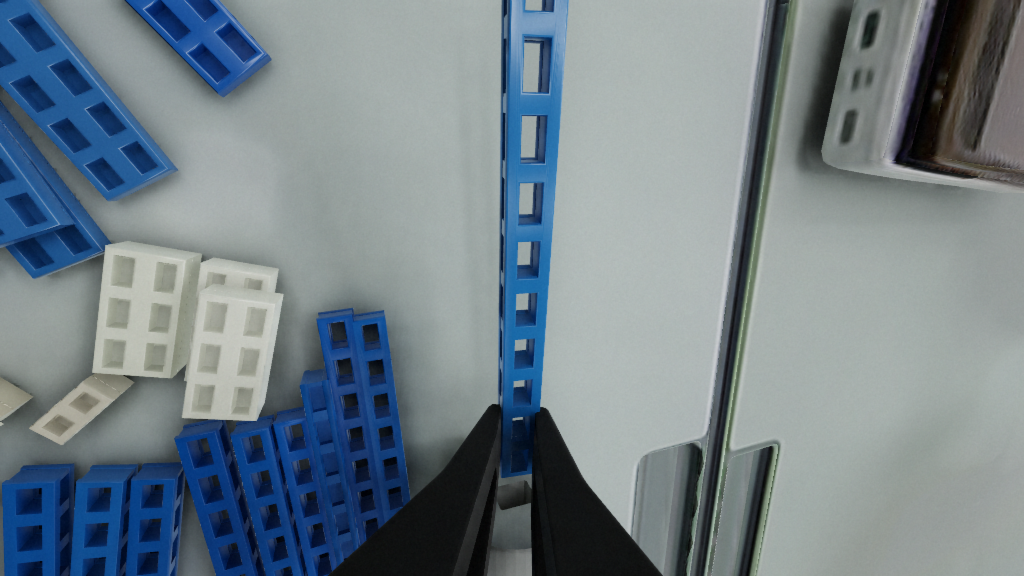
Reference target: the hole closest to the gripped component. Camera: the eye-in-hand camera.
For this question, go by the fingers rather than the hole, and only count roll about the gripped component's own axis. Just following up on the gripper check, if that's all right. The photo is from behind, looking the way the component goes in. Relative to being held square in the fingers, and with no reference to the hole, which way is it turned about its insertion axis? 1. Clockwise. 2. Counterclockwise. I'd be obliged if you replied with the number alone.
2
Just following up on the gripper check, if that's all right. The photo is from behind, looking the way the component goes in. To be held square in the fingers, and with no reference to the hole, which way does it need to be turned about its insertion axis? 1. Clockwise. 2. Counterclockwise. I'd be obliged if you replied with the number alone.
1
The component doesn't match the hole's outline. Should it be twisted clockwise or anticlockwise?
anticlockwise
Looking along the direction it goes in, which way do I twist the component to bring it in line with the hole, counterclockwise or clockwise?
Twist it 9° counterclockwise.
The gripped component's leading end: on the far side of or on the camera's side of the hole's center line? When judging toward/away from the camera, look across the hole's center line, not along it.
camera's side
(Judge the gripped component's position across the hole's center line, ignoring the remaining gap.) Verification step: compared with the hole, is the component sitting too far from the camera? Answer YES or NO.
NO
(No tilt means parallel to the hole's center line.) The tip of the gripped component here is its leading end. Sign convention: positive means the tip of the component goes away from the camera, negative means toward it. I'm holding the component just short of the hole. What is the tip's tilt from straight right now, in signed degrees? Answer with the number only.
13
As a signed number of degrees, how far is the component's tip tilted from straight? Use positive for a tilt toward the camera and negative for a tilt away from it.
-13°
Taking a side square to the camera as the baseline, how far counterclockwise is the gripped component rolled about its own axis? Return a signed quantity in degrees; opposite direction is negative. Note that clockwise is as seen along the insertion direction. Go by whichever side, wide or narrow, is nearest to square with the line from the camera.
13
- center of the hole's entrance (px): (514, 494)
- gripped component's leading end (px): (516, 464)
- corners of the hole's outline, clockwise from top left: (491, 488), (525, 479), (537, 500), (501, 510)
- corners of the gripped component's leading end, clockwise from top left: (496, 456), (529, 451), (536, 474), (501, 479)
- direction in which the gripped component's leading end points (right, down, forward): [-0.02, 0.90, 0.44]
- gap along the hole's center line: 12 mm
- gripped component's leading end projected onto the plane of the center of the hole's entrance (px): (515, 501)
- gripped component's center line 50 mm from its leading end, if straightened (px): (520, 294)
